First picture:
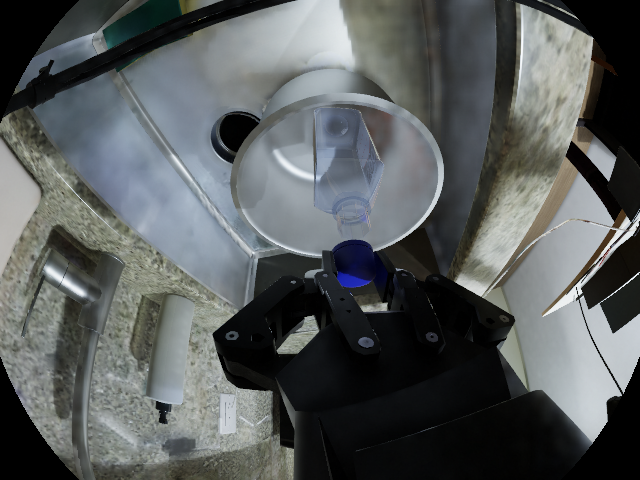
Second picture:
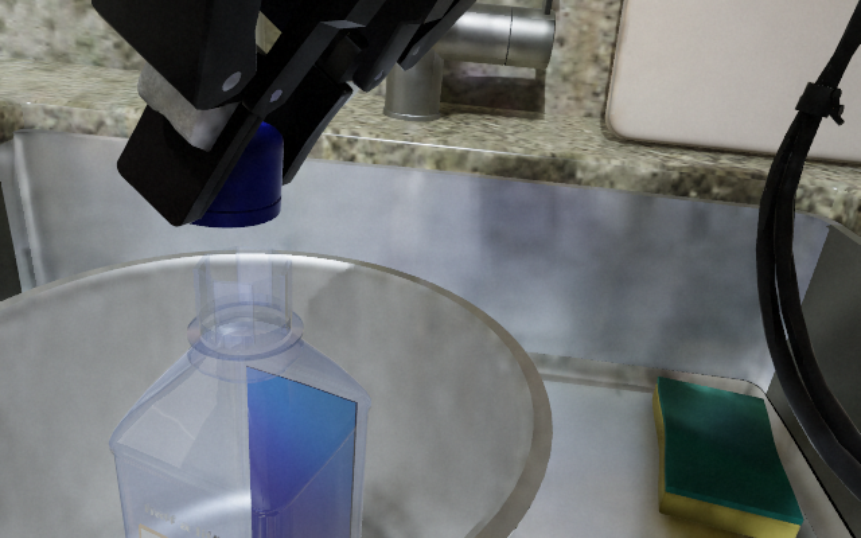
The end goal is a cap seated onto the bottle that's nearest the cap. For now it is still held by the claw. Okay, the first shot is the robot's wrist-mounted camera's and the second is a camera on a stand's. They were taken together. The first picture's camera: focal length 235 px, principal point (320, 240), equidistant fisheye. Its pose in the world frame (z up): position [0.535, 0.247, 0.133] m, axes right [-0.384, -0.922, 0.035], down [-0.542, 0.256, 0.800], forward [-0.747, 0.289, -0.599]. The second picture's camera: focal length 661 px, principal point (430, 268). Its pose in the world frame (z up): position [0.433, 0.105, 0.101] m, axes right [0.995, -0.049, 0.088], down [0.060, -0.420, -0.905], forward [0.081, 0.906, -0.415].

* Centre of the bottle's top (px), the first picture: (355, 230)
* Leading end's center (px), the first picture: (352, 253)
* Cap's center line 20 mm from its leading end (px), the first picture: (354, 276)
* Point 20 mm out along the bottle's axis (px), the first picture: (358, 252)
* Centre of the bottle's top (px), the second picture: (243, 264)
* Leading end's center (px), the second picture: (221, 205)
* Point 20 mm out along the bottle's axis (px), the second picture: (241, 194)
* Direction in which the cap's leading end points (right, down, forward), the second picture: [-0.15, 0.89, 0.42]
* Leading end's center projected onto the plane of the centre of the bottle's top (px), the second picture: (223, 253)
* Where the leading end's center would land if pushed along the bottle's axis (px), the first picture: (349, 237)

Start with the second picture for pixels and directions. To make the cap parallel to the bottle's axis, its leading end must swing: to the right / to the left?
Right

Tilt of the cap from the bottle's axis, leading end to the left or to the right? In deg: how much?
Left, 3°

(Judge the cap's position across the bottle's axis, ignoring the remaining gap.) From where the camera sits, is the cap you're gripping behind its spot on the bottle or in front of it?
Behind

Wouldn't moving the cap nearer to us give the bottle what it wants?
Yes

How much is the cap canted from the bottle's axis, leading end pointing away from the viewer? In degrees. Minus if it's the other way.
+1

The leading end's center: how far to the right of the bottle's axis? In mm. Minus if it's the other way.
-5.3

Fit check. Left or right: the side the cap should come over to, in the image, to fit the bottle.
Right
